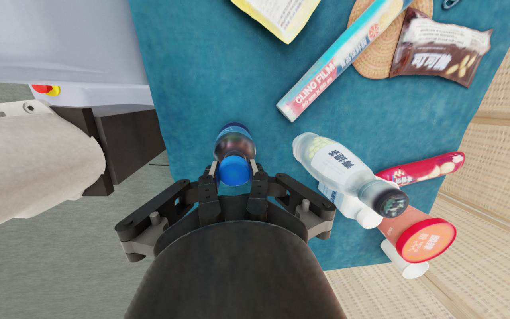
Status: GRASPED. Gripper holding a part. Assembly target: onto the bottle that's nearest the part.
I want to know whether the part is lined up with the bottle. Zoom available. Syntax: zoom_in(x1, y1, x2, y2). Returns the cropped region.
zoom_in(180, 110, 280, 210)
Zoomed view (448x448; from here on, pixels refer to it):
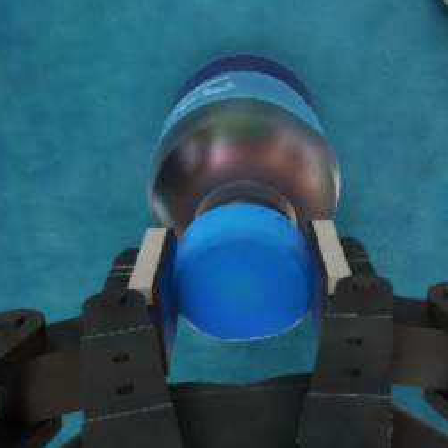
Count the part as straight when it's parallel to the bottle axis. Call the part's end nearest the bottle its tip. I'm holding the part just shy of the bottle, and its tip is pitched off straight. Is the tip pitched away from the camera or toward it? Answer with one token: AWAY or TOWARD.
TOWARD
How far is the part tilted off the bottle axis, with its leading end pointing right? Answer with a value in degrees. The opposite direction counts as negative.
-1
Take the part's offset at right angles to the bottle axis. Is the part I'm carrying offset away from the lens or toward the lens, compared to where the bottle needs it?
It's offset away from the lens.
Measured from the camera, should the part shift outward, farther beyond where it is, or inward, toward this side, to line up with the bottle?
Inward
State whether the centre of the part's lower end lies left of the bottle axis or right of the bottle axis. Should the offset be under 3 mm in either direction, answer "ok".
ok
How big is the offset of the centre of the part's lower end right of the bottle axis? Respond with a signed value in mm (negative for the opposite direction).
-0.3
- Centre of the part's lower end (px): (243, 262)
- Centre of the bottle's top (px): (244, 246)
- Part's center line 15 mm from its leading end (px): (243, 294)
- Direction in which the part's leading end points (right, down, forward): [-0.11, -0.47, 0.88]
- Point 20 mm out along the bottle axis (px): (243, 279)
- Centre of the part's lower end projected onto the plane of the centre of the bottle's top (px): (243, 253)
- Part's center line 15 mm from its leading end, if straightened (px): (242, 288)
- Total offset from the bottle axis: 2.0 mm
